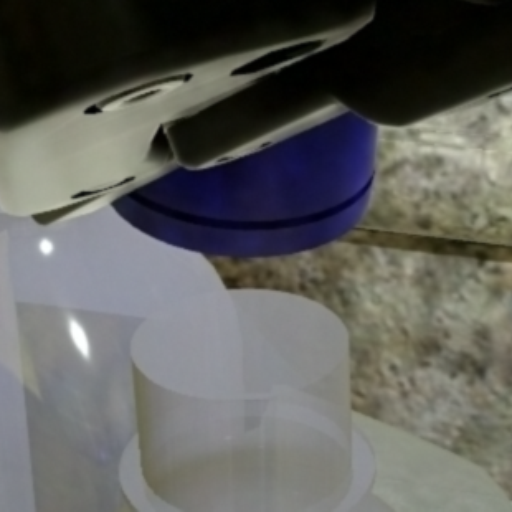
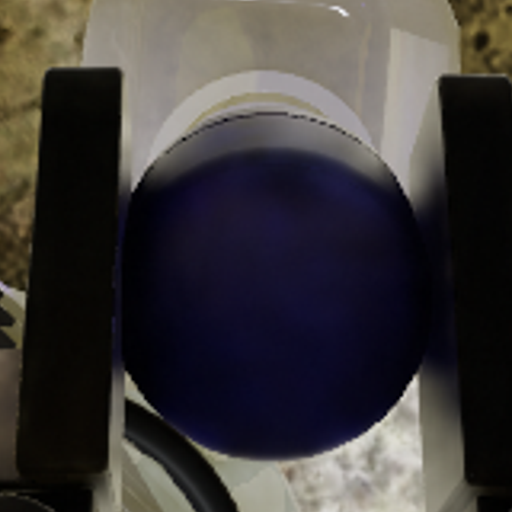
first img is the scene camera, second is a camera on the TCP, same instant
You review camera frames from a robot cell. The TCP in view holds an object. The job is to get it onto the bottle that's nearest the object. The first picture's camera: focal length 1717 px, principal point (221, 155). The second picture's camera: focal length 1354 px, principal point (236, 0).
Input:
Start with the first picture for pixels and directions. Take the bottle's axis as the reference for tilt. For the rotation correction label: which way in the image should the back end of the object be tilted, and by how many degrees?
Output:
Left, 6°
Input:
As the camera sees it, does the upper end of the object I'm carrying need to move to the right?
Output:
No
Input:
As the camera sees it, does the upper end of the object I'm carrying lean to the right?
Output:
Yes
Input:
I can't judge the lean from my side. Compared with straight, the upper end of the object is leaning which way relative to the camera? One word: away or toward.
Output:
toward
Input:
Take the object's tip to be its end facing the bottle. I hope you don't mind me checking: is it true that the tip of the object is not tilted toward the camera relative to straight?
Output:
Yes
